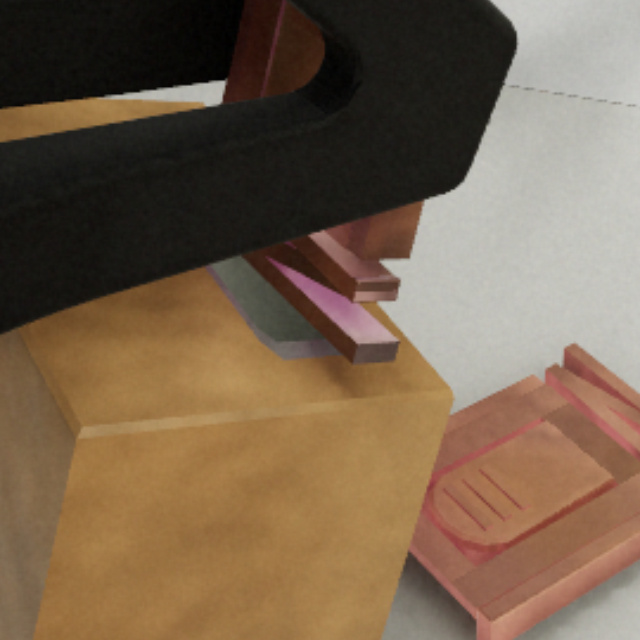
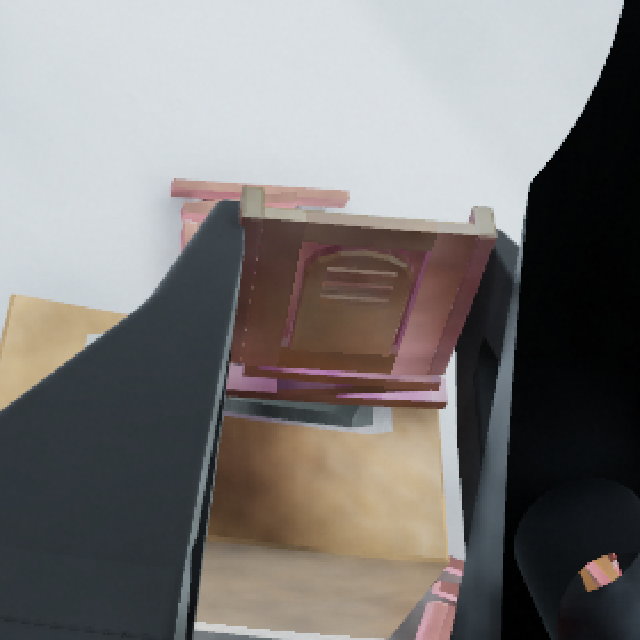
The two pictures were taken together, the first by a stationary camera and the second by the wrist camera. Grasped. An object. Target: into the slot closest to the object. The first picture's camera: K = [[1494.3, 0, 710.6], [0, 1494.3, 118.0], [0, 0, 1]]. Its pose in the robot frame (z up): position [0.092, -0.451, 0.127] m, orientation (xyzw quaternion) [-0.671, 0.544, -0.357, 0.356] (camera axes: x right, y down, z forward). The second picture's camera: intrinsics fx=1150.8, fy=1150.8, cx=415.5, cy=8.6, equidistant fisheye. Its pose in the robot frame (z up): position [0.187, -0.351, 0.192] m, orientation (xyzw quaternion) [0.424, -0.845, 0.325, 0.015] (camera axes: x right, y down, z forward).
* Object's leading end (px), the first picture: (284, 278)
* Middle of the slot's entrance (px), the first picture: (236, 238)
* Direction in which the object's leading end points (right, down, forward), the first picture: [-0.28, 0.93, 0.22]
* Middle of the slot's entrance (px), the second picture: (239, 385)
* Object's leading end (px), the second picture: (324, 391)
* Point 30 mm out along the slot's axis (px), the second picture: (283, 249)
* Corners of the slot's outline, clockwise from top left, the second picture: (107, 335), (371, 375), (373, 430), (98, 391)
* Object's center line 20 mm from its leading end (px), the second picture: (348, 300)
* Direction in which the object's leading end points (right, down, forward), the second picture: [-0.20, 0.79, 0.59]
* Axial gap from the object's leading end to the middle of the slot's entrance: 2.0 mm
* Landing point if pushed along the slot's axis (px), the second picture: (321, 399)
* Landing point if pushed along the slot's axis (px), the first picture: (279, 298)
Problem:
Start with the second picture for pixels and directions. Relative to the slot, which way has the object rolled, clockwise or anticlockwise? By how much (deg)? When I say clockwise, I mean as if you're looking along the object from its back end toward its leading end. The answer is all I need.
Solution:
1.7 deg anticlockwise
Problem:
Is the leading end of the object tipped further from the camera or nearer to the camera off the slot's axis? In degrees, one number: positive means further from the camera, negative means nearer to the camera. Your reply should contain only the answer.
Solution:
-0.3
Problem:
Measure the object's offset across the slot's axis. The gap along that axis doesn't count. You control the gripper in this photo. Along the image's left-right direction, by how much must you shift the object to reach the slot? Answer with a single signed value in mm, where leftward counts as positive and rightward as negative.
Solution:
+10.9 mm
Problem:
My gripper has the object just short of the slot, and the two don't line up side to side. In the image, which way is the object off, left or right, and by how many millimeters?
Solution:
Right, 10.9 mm
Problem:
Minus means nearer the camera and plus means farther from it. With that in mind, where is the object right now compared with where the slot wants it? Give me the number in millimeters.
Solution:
+2.6 mm
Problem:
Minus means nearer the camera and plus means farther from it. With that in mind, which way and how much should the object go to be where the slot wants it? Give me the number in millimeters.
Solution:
-2.6 mm
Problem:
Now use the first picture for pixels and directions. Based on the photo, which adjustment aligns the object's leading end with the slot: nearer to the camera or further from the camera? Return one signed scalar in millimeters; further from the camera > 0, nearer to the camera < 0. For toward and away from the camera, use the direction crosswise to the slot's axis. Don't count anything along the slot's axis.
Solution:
10.0
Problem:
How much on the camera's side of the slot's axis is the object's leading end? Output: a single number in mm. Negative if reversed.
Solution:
10.0
